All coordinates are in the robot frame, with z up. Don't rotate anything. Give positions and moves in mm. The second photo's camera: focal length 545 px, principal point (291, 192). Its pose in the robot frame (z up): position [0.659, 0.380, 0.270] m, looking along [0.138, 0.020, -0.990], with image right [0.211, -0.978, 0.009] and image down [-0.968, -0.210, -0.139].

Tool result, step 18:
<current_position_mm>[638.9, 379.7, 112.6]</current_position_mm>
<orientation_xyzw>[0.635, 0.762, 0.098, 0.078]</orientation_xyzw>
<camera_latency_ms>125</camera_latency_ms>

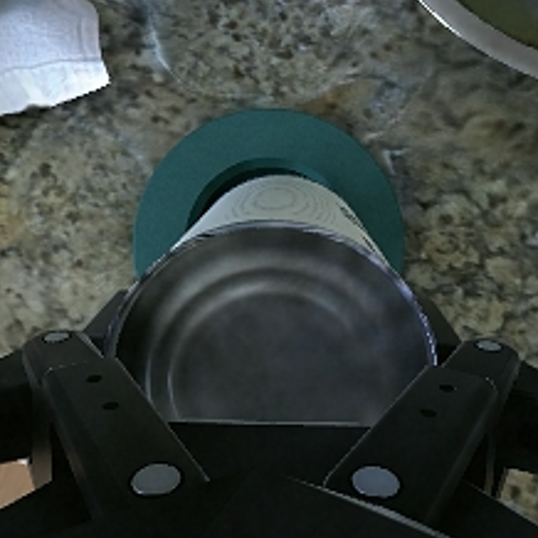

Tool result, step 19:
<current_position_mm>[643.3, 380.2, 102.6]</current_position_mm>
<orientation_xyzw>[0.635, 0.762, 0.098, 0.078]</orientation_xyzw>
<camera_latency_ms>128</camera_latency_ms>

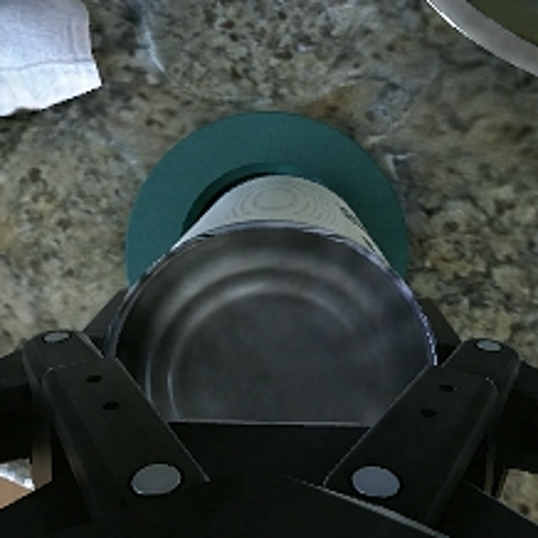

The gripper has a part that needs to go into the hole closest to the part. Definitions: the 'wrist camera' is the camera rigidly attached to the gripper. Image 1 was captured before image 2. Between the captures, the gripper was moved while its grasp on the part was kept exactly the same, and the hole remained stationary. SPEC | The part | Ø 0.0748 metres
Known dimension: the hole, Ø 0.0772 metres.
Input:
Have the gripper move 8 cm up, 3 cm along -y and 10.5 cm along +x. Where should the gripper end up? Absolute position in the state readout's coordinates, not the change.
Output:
[748.3, 350.2, 182.6]
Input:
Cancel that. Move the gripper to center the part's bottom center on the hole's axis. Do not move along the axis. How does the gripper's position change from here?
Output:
[4.8, 7.4, 0.0]
